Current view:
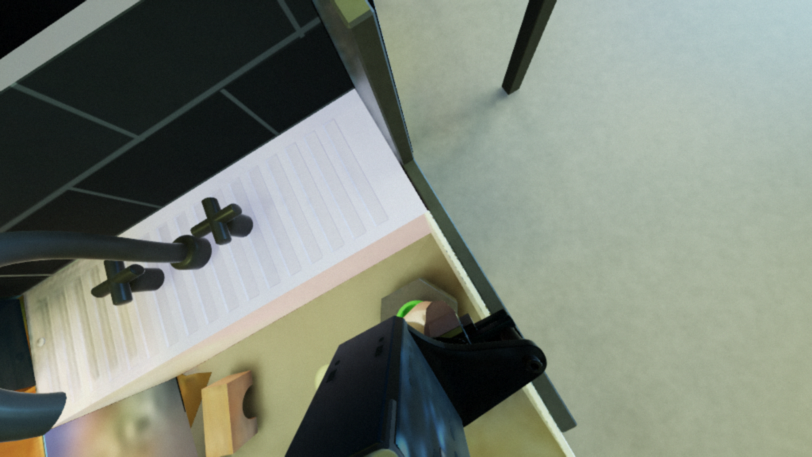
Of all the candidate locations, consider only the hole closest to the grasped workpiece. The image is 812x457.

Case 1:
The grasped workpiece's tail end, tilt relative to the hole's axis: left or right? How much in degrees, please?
1° left
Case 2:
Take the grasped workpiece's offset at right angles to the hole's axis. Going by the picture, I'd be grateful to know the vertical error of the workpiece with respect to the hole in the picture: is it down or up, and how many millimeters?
Up, 5.5 mm
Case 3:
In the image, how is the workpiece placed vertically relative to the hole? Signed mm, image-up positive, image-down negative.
+5.5 mm
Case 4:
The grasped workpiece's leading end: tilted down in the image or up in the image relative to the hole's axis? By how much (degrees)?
1° down
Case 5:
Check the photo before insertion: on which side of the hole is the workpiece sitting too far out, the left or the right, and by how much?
The right, 8.4 mm
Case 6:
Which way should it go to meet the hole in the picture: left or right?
Left
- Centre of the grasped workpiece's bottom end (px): [426, 318]
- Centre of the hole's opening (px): [417, 324]
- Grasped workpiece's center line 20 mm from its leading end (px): [424, 323]
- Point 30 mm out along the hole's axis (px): [413, 333]
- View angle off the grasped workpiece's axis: 11°
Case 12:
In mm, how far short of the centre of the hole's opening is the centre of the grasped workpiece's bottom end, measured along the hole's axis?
Hard to tell from nearly end-on: about 0 to 23 mm. A look from the side would settle it.
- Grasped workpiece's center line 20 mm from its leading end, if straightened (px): [425, 323]
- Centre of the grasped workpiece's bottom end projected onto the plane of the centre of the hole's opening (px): [427, 317]
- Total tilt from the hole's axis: 2°
